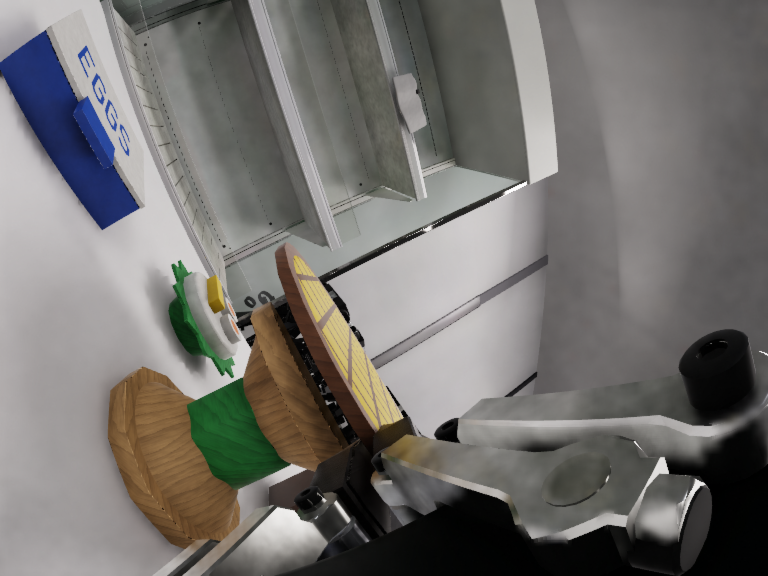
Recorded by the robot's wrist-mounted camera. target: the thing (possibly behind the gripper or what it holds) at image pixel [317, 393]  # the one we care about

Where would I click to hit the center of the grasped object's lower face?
(361, 383)
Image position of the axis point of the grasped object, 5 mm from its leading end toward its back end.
(370, 379)
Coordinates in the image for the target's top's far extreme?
(321, 393)
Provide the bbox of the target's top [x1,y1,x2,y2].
[270, 301, 368, 484]
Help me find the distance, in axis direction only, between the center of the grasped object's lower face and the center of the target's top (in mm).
22.1 mm
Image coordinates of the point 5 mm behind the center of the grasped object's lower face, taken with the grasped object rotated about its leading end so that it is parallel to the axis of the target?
(370, 379)
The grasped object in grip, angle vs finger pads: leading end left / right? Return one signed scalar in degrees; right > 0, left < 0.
-90
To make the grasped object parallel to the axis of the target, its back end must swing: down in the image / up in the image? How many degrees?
Down, 2°
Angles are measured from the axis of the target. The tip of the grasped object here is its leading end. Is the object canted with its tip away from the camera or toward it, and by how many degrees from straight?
Tip away from the camera, 11°
